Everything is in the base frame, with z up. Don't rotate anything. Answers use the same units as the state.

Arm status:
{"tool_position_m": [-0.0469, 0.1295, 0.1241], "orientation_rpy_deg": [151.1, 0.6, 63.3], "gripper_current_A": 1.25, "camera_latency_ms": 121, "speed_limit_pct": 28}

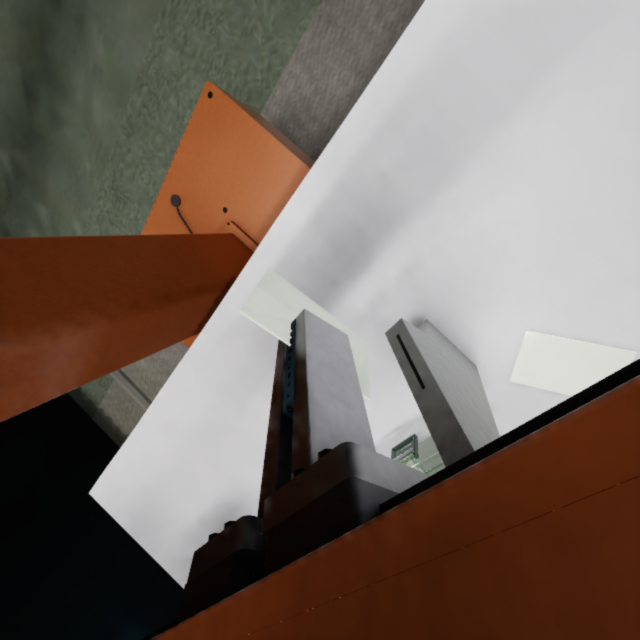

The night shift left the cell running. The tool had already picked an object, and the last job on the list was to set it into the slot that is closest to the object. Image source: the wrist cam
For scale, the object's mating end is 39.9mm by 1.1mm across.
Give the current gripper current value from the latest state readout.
1.25 A
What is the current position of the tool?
[-0.0469, 0.1295, 0.1241]
